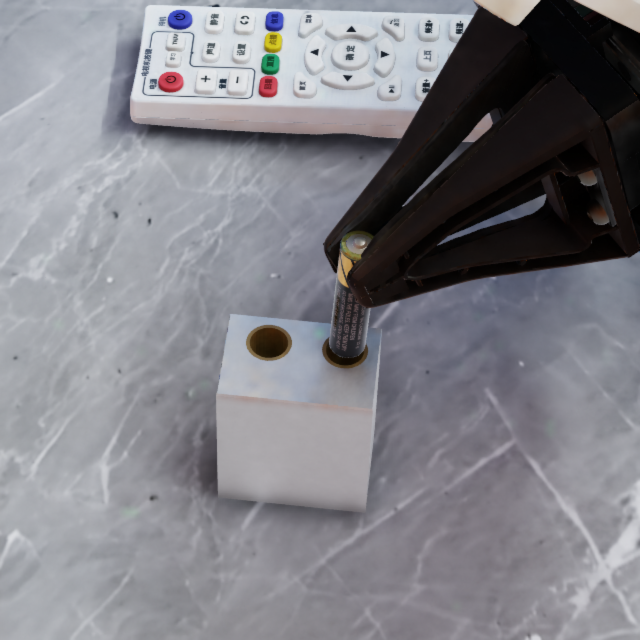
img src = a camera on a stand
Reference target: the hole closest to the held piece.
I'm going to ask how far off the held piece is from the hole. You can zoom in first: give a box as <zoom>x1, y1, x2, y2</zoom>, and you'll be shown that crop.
<zoom>270, 260, 400, 390</zoom>
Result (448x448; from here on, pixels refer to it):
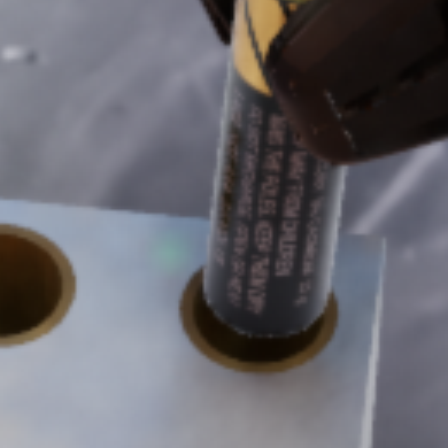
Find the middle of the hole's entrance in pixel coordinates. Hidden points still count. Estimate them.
x=258, y=310
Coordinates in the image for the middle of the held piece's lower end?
x=265, y=293
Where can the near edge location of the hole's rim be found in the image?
x=256, y=363
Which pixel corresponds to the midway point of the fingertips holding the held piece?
x=273, y=47
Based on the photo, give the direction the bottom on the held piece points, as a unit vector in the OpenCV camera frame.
[-0.07, 0.64, 0.77]
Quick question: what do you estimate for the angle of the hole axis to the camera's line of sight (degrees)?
38.2
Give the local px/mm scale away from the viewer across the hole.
9.6
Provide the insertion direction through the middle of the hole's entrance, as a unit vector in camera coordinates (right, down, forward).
[-0.03, 0.63, 0.78]
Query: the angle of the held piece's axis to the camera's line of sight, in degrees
39.1
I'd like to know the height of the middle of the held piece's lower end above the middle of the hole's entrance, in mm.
2
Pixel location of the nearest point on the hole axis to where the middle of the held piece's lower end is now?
x=259, y=292
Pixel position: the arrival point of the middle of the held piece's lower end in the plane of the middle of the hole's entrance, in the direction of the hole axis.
x=264, y=312
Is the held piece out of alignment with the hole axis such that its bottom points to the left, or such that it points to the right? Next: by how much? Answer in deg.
2.5° left
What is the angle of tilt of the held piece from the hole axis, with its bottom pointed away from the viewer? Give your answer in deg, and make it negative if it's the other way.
-0.8
